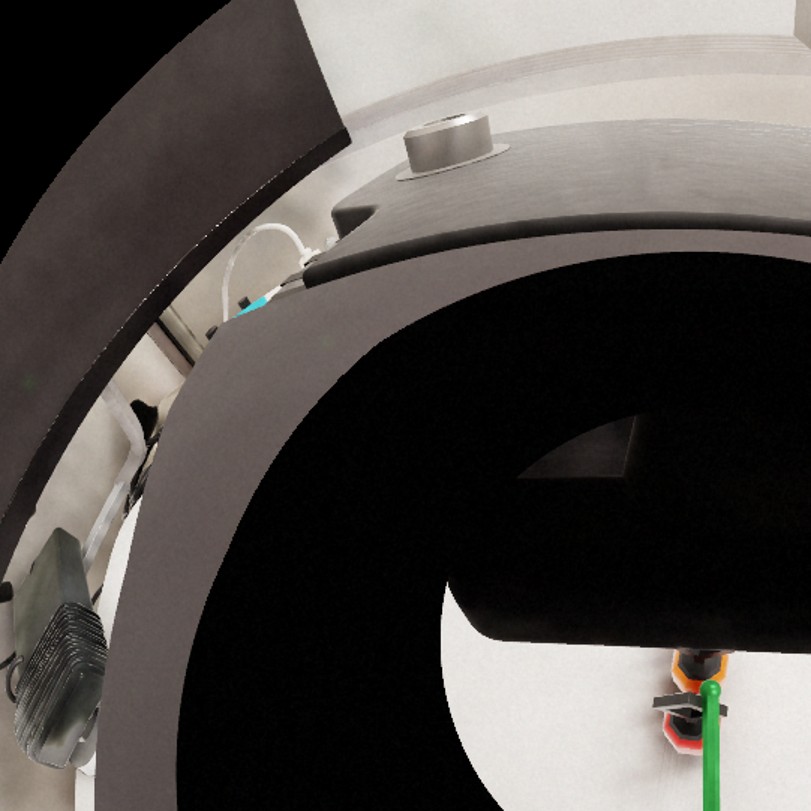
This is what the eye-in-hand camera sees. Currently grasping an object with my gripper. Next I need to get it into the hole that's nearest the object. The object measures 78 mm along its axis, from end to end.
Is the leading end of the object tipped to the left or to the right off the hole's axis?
left
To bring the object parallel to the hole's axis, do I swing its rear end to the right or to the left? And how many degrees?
left, 8°
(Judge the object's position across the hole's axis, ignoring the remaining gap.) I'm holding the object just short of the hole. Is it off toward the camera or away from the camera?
It's off toward the camera.
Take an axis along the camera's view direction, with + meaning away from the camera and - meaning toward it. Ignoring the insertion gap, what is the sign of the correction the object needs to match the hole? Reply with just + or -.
+
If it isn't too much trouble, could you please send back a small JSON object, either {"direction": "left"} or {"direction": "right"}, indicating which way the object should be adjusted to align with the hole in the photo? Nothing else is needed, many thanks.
{"direction": "left"}
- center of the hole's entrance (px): (698, 648)
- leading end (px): (710, 679)
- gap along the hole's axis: 10.0 mm
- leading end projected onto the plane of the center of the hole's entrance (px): (715, 641)
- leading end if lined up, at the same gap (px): (693, 685)
